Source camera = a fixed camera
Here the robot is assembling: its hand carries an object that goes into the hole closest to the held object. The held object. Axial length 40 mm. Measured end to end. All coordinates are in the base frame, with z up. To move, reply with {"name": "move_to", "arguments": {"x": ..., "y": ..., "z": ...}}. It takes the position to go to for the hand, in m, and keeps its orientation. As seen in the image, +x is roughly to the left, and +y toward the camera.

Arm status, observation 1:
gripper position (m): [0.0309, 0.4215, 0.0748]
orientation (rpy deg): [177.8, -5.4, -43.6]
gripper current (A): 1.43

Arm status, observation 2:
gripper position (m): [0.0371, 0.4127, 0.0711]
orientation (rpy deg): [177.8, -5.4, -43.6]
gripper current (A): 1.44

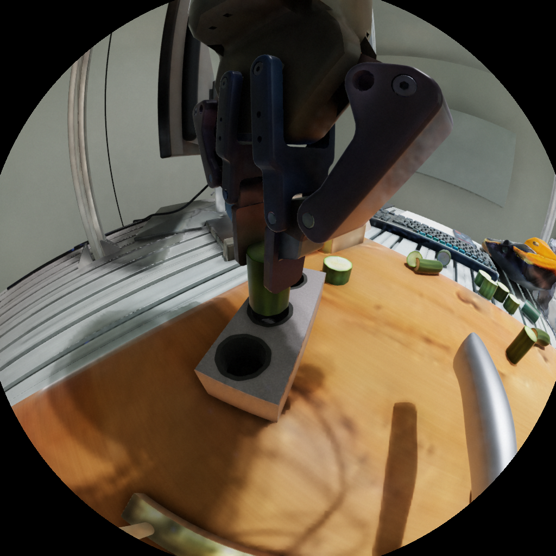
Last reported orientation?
[177.8, -5.4, -43.6]
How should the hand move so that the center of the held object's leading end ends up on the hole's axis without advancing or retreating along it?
{"name": "move_to", "arguments": {"x": 0.0367, "y": 0.4111, "z": 0.0711}}
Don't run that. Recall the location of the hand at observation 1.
[0.0309, 0.4215, 0.0748]
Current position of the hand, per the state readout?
[0.0371, 0.4127, 0.0711]
